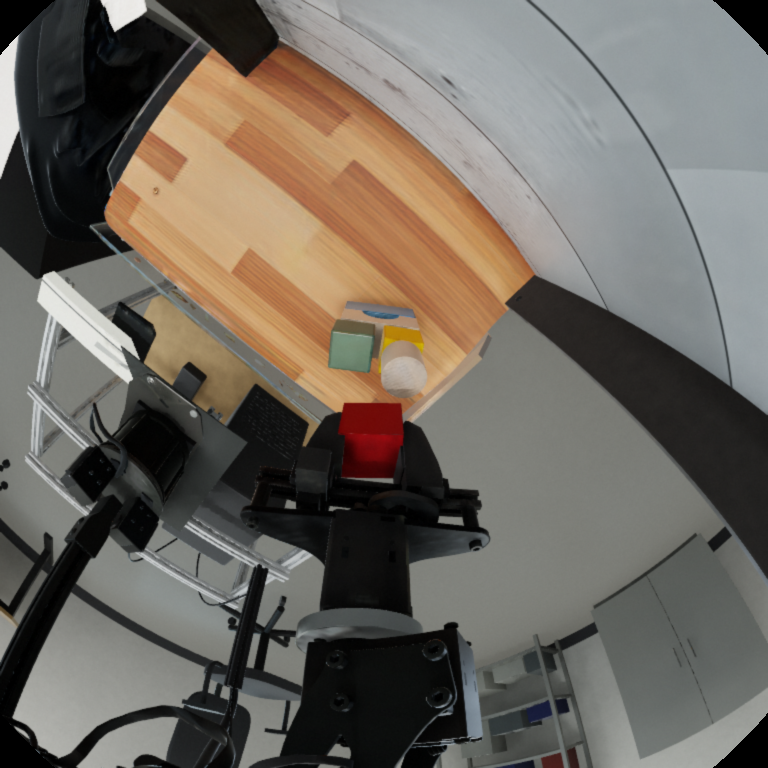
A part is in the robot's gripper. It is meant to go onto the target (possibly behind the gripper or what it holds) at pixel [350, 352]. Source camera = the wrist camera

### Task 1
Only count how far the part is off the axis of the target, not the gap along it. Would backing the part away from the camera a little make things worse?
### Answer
Yes

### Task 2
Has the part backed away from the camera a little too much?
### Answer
Yes

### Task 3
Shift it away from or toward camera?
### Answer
Toward

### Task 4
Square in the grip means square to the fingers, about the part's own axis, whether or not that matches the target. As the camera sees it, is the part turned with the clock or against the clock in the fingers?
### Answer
against

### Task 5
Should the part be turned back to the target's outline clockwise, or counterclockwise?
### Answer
clockwise

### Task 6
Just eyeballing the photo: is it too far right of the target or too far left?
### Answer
It's too far right.

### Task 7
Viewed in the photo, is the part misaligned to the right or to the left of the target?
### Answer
Right

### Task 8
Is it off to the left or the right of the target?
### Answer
right
